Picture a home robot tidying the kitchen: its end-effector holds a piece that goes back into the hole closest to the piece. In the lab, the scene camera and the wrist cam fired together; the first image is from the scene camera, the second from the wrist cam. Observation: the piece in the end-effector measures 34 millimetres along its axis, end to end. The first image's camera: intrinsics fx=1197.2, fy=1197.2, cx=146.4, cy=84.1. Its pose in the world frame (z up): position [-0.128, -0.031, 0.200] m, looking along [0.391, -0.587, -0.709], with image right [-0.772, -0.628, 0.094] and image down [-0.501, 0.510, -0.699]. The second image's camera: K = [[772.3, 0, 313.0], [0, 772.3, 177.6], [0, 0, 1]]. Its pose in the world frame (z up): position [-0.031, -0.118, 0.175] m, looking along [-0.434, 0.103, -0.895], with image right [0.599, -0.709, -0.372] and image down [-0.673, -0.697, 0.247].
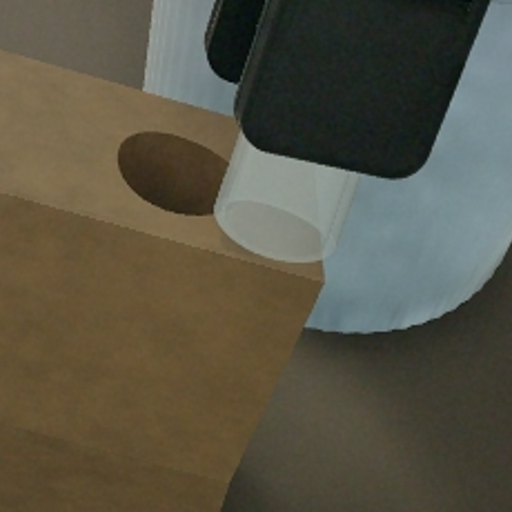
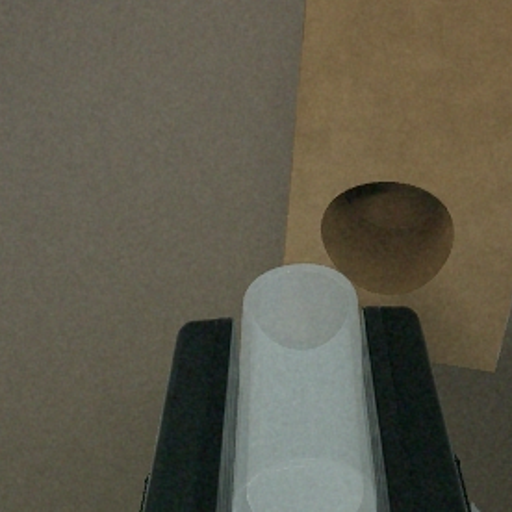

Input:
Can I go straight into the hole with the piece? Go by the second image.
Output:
No. Tilt the piece's back end 10° left, pivoting on its leading end. Move the piece 9.6 mm right and 12.4 mm closer to the camera. Then guide it straight in.
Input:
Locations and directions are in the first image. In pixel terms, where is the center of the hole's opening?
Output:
[179, 172]
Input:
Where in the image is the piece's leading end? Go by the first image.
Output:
[273, 229]
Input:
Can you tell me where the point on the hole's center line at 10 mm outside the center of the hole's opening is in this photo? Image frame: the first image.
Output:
[202, 111]
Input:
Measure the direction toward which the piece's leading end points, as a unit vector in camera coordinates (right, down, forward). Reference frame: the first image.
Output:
[-0.26, 0.90, 0.35]
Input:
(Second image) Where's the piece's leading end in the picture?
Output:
[300, 309]
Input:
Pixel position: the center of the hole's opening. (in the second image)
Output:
[387, 238]
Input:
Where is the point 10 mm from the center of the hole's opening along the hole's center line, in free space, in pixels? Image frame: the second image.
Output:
[382, 280]
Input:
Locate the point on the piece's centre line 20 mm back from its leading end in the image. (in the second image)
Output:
[303, 412]
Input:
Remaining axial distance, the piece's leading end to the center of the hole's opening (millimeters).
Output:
2.6 mm
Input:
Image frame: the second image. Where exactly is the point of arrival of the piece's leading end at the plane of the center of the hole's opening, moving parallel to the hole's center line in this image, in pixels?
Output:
[303, 298]
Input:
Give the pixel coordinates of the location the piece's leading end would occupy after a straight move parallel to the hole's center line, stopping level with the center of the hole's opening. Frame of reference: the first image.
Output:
[266, 245]
